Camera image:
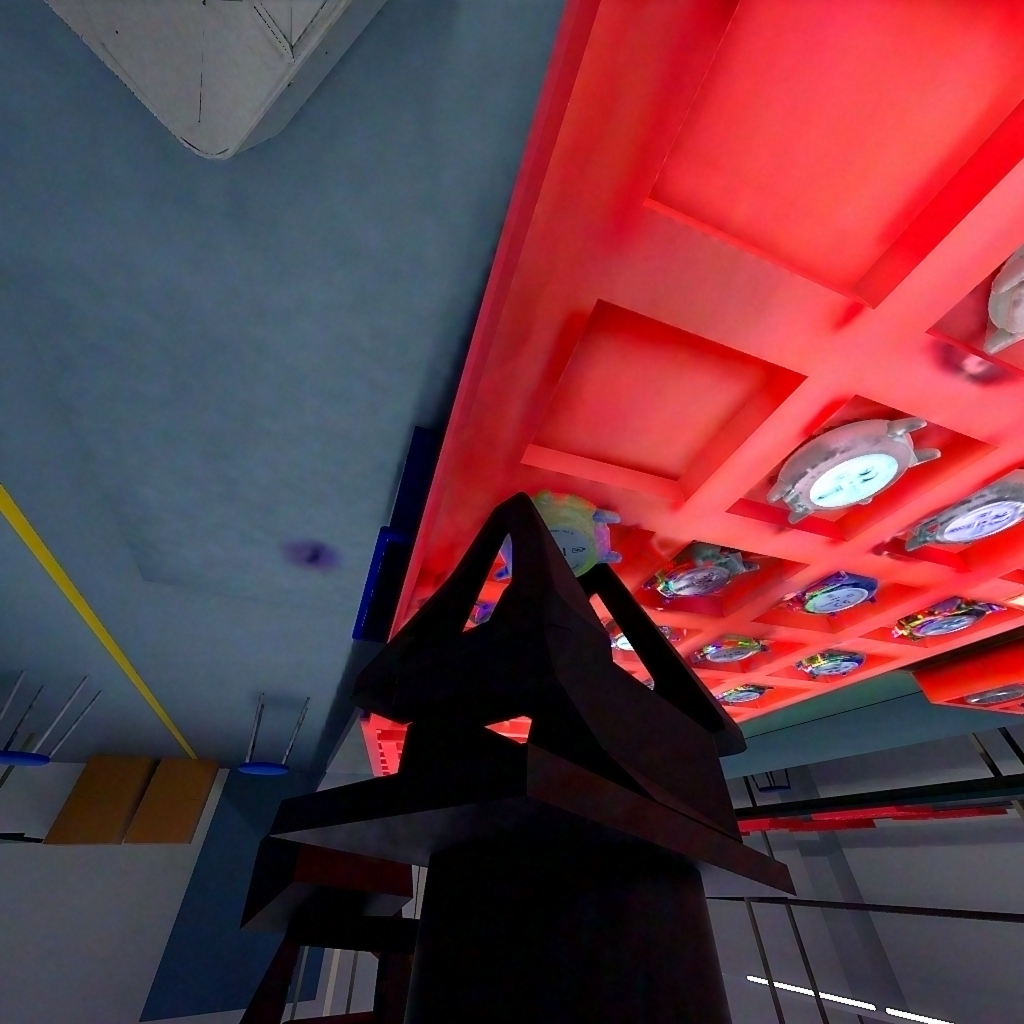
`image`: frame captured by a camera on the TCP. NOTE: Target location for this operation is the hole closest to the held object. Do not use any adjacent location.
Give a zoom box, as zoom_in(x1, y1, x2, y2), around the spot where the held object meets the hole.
zoom_in(310, 280, 680, 650)
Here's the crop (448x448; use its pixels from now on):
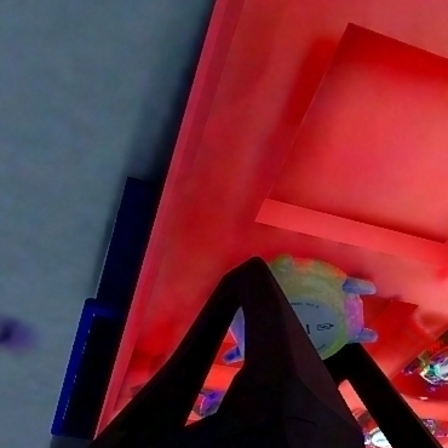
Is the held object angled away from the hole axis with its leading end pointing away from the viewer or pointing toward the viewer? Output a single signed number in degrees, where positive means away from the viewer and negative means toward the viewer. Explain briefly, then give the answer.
If it were straight, the held object would be seen about 53° from end-on
It's seen about 43° from end-on
Its back end leans 53 - 43 = 10° toward the viewer, so its leading end points away from the viewer
Answer: +10
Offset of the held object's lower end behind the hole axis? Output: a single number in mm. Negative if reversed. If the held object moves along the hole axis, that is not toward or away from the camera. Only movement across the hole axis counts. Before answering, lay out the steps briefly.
Leading end at x=292, y=306, hole at x=296, y=334
Gap along the axis ≈ 4.8 mm
Pushed straight in, it lands at x=291, y=295
Its miss has a component of 39.4 px toward the viewer
Scale that way ≈ 1.67 px/mm
Offset = 39.4 / 1.67 = 23.6 mm
Answer: -23.6
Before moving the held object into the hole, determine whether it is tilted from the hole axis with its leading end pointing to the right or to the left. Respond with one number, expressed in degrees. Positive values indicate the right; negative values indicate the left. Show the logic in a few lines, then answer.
Leading end at x=292, y=306
10 mm back along its center line: x=295, y=328
If it were straight, that would be at x=294, y=332
The difference has a component of 1.1 px to the right
At about 3.21 px/mm, that's 1.1 / 3.21 = 0.3 mm
Its back end leans asin(0.3 / 10) = 2° that way, so its leading end points to the left
Answer: -2
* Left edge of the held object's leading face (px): x=227, y=314
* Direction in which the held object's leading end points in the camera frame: [-0.03, -0.64, 0.77]
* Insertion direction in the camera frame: [-0.02, -0.76, 0.65]
